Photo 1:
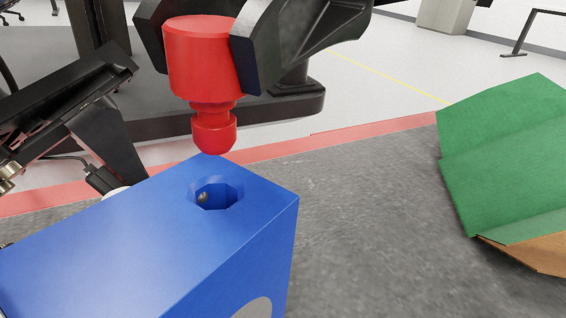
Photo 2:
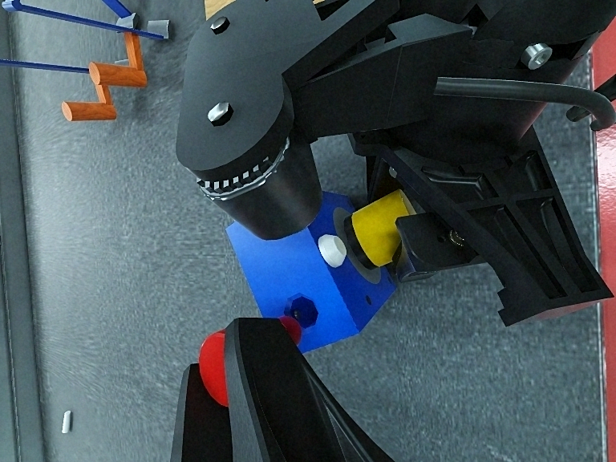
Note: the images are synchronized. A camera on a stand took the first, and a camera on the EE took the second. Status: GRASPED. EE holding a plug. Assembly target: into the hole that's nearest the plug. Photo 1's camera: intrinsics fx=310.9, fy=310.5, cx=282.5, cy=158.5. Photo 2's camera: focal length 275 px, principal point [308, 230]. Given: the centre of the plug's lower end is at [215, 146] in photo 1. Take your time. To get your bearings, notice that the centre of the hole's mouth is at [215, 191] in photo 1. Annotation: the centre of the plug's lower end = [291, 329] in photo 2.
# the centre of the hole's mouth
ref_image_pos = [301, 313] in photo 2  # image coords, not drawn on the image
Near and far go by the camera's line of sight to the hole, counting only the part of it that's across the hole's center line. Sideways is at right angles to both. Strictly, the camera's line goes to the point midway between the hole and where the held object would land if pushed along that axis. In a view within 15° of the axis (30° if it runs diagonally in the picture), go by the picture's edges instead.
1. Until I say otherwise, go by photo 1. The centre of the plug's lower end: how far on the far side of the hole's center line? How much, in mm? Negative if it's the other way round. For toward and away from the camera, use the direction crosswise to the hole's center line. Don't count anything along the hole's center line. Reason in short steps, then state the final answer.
Photo 1: leading end at [215, 146], hole at [215, 191]
Photo 2: leading end at [291, 329], hole at [301, 313]
Let g be the gap along the axis, d the offset away from photo 1's camera, and s the offset to the right in photo 1
s ≈ 0.6 mm
In photo 1 it looks 16.8 mm out along the axis: 0.78 g + 0.62 d = 16.8
In photo 2 it looks 8.1 mm out along the axis: 0.58 g - 0.54 d + 0.61 s = 8.1
Solving: g = 17.8 mm, d = 4.8 mm
=> 4.8
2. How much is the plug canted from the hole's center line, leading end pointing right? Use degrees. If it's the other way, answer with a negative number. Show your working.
Leading end at [215, 146]
30 mm back along its center line: [210, 69]
If it were straight, that would be at [212, 68]
The difference has a component of 1.6 px left
At about 3.15 px/mm, that's 1.6 / 3.15 = 0.5 mm
Its rear end leans asin(0.5 / 30) = 1° that way, so its leading end points right
=> 1
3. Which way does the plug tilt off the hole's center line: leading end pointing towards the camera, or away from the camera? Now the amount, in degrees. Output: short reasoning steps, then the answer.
If it were straight, the plug would be seen about 59° from end-on
It's seen about 57° from end-on
Its rear end leans 59 - 57 = 2° towards the camera, so its leading end points away from the camera
=> 2° away
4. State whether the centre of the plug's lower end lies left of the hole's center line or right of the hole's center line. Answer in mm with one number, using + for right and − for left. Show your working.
Leading end at [215, 146], hole at [215, 191]
Gap along the axis ≈ 17.7 mm
Pushed straight in, it lands at [217, 184]
Its miss has a component of 1.5 px right
Scale that way ≈ 2.54 px/mm
Offset = 1.5 / 2.54 = 0.6 mm
=> 0.6
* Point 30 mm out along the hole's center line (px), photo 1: [212, 123]
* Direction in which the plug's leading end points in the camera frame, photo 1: [-0.07, 0.82, 0.57]
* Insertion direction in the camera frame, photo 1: [-0.08, 0.84, 0.54]
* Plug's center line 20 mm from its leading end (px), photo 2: [265, 345]
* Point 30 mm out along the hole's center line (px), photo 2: [268, 333]
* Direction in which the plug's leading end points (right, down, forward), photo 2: [0.51, -0.02, 0.86]
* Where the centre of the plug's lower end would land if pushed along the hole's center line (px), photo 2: [308, 317]
